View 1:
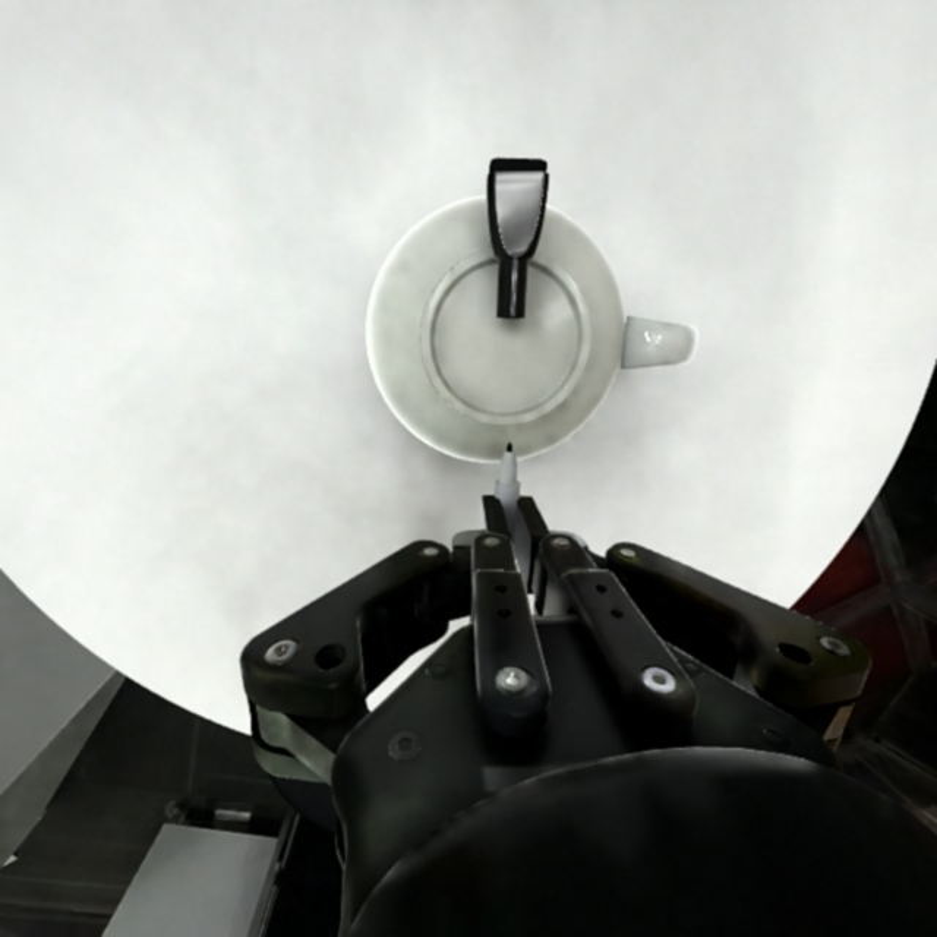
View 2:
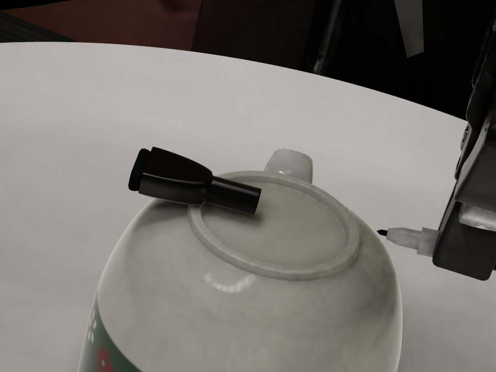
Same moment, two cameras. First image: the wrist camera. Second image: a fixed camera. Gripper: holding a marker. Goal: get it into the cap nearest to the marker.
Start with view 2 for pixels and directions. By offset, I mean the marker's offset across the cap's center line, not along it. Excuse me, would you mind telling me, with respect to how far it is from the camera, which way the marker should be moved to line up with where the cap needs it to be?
Nearer the camera
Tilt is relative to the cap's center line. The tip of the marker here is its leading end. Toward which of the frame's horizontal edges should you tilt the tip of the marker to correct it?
Toward the top edge
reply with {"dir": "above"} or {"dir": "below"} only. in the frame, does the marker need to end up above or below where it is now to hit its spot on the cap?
{"dir": "below"}
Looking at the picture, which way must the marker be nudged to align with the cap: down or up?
Down
